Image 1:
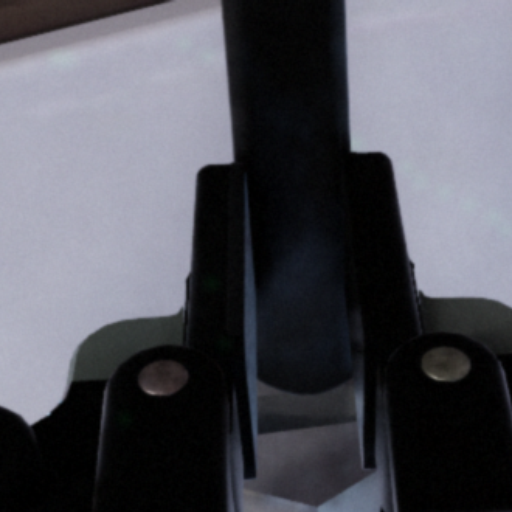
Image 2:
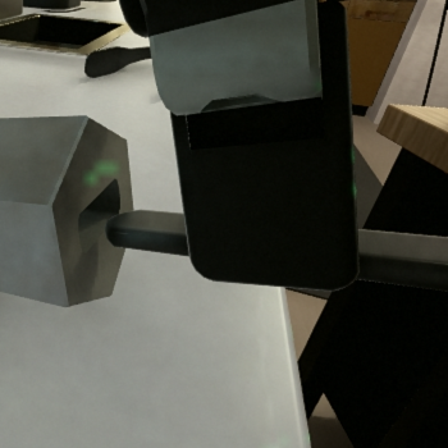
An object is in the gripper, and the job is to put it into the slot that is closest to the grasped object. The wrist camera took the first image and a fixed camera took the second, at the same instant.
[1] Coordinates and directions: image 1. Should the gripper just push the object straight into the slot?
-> Not yet. Twist the object 11° counterclockwise, as seen from its tail end. Then push it straight in.
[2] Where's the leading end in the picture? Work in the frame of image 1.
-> (305, 391)
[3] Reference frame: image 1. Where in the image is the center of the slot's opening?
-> (296, 410)
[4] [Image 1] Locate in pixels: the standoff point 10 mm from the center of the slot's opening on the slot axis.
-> (293, 358)
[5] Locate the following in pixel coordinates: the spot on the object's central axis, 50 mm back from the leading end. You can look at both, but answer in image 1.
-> (289, 81)
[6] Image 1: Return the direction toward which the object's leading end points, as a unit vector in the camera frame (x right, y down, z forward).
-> [0.02, 0.78, 0.63]
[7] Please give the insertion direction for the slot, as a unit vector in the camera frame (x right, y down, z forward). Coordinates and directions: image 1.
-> [0.03, 0.78, 0.63]
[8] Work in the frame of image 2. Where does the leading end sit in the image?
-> (108, 224)
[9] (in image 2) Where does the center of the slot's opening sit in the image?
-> (101, 213)
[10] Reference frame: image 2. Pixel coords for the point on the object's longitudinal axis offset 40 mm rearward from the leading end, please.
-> (347, 251)
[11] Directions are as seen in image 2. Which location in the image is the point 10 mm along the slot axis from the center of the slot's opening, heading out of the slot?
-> (147, 218)
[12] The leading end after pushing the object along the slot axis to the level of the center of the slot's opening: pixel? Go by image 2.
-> (98, 223)
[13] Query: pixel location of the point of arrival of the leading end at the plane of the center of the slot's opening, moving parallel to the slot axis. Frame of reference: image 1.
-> (306, 402)
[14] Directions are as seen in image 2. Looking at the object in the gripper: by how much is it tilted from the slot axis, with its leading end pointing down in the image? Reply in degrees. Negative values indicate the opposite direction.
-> 0
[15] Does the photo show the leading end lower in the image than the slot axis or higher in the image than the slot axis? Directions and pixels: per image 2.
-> Lower
